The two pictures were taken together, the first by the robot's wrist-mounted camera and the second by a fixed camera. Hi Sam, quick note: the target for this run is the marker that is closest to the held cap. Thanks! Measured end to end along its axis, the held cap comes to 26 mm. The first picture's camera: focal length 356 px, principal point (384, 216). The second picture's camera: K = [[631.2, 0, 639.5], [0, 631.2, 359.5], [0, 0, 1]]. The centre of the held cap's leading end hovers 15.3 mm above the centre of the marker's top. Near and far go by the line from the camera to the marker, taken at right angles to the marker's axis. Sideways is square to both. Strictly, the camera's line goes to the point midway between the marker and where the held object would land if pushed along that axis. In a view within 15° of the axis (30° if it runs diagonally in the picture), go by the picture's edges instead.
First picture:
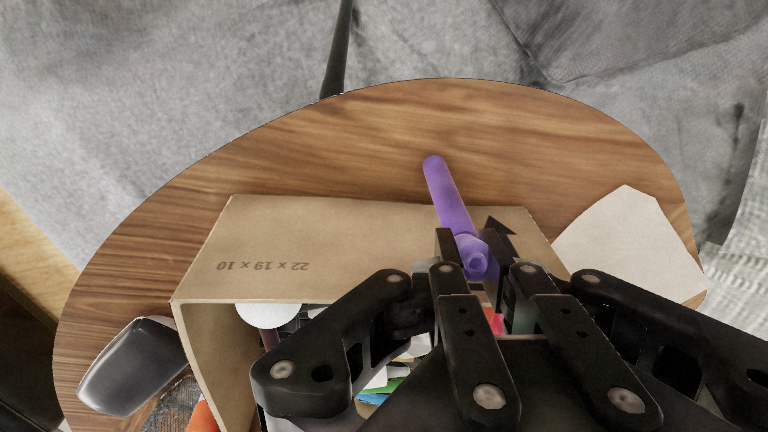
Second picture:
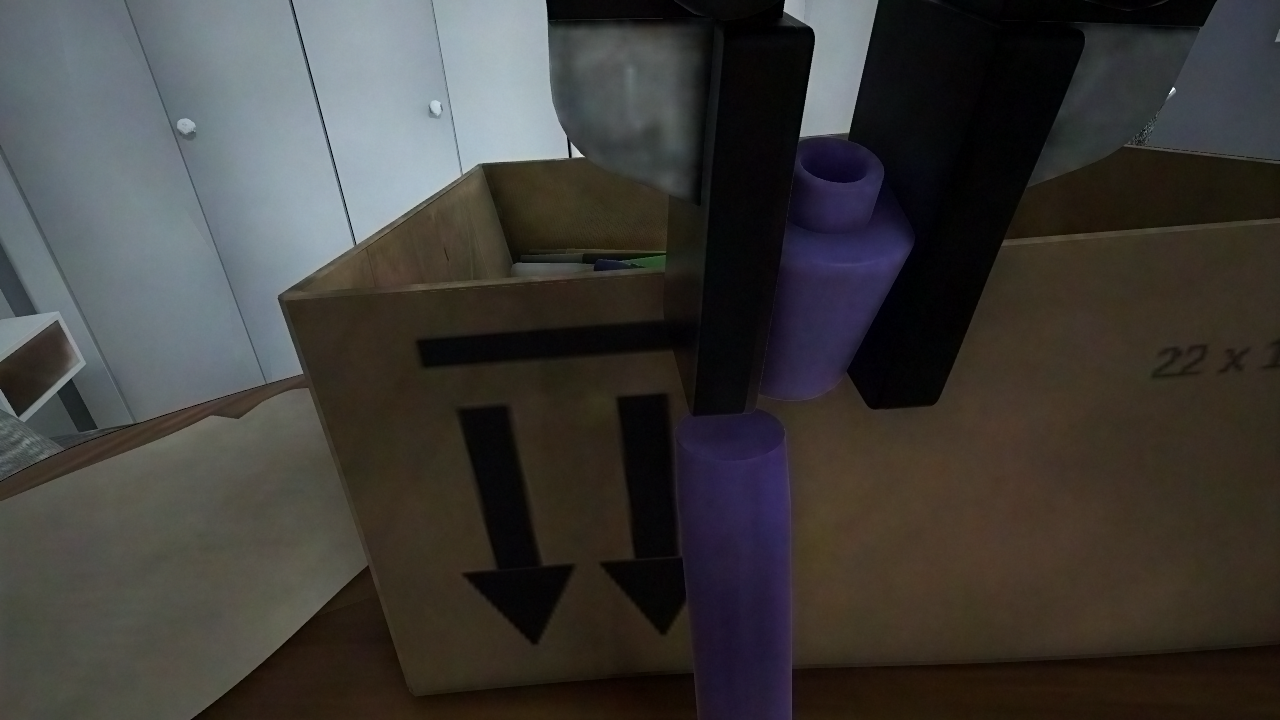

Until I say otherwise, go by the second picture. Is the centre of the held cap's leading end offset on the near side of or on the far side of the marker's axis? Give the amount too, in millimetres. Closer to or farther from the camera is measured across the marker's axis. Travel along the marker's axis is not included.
near side, 7.1 mm

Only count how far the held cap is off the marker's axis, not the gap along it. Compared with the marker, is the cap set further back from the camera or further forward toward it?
Further forward

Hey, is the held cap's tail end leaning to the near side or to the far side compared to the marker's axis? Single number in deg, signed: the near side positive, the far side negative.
24

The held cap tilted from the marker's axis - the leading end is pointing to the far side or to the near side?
far side

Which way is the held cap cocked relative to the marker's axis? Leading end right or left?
left

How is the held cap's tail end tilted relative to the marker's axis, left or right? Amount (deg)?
right, 10°
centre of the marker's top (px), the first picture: (463, 242)
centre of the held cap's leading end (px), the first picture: (463, 249)
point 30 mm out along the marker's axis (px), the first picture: (478, 284)
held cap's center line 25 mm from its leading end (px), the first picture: (475, 264)
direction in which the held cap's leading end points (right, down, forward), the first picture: [0.03, -0.16, 0.99]
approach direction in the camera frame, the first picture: [-0.04, -0.57, 0.82]
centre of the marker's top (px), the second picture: (729, 429)
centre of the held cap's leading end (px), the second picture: (779, 351)
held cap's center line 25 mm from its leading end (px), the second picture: (835, 169)
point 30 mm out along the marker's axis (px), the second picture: (724, 218)
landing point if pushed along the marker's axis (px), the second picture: (778, 458)
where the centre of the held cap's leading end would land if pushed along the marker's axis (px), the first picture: (457, 230)
